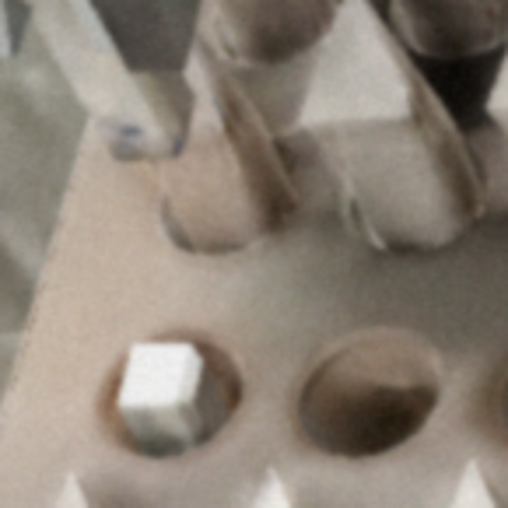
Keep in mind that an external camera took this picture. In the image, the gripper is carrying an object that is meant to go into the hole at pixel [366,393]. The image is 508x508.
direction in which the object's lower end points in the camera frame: [0.33, 0.53, 0.78]
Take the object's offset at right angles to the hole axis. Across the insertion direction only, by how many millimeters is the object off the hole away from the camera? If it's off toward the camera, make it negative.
+8.8 mm
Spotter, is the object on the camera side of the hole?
No
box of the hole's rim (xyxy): [294, 332, 439, 454]
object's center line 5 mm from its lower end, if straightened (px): (138, 86)
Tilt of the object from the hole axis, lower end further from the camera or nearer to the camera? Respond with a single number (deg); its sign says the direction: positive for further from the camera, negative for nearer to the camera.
4
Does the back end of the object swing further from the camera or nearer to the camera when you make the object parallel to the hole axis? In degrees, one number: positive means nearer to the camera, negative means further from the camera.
-4
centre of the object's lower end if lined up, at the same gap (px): (261, 171)
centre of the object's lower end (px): (159, 127)
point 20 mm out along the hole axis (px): (294, 240)
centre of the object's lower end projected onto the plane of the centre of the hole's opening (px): (269, 348)
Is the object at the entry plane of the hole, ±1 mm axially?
no
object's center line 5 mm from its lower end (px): (138, 90)
